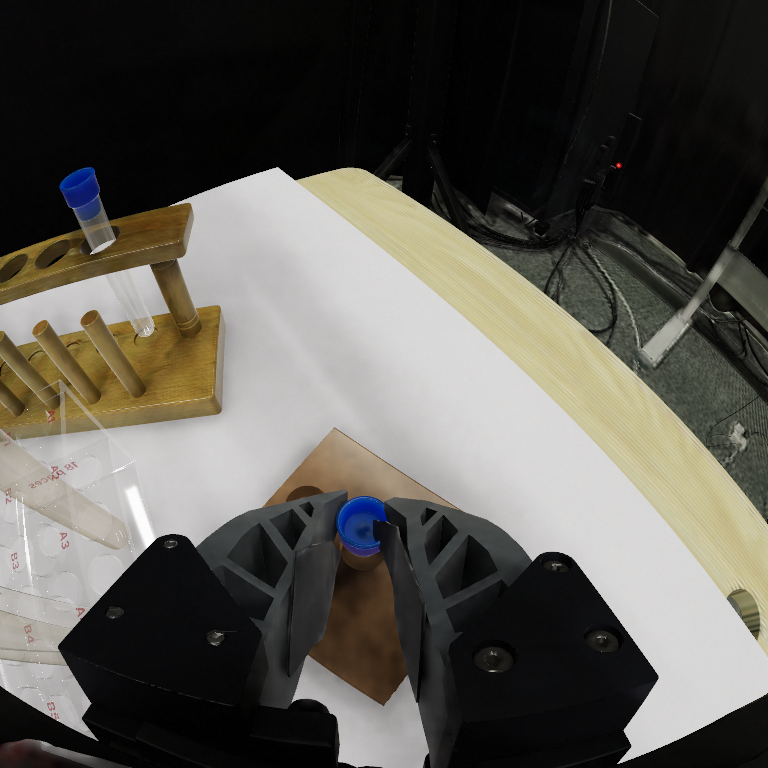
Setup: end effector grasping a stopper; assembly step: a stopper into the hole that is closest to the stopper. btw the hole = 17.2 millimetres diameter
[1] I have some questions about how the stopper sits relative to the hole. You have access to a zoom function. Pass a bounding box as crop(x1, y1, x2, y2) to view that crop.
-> crop(310, 500, 410, 600)
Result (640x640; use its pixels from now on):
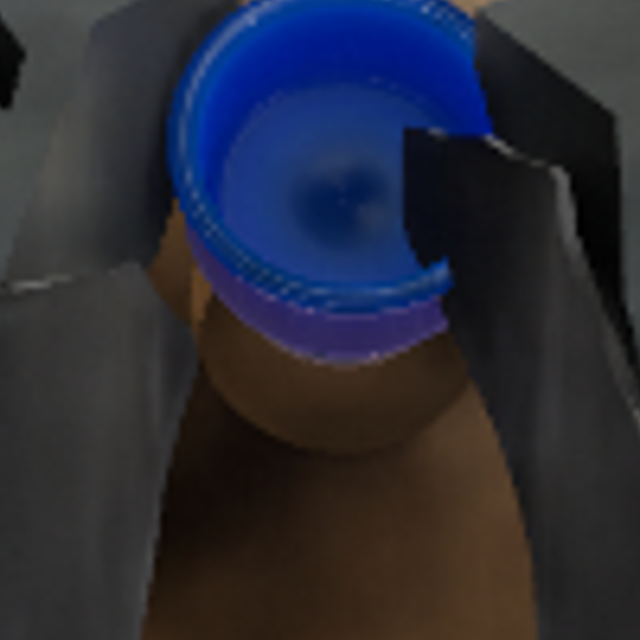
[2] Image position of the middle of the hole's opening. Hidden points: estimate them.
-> (341, 306)
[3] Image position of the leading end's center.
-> (342, 265)
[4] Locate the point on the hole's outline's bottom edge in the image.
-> (338, 451)
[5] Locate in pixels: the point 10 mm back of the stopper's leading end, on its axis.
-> (347, 205)
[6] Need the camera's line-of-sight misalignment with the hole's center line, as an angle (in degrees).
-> 12
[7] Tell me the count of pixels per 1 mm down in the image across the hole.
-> 16.7
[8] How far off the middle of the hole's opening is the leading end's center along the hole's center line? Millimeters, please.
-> Can't tell exactly when looking along the axis: about 4 to 20 mm. A side view would settle it.
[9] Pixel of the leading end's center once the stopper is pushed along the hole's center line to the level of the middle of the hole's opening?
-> (340, 323)
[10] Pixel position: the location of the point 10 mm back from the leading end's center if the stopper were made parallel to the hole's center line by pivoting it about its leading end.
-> (344, 221)
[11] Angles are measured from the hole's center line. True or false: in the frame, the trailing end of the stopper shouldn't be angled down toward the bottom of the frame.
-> False
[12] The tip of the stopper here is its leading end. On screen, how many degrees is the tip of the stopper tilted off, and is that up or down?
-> 5°, down
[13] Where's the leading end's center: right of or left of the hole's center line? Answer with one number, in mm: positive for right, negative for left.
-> -0.1
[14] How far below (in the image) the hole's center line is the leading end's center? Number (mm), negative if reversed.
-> 1.0
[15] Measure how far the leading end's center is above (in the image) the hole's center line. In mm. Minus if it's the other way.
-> -1.0
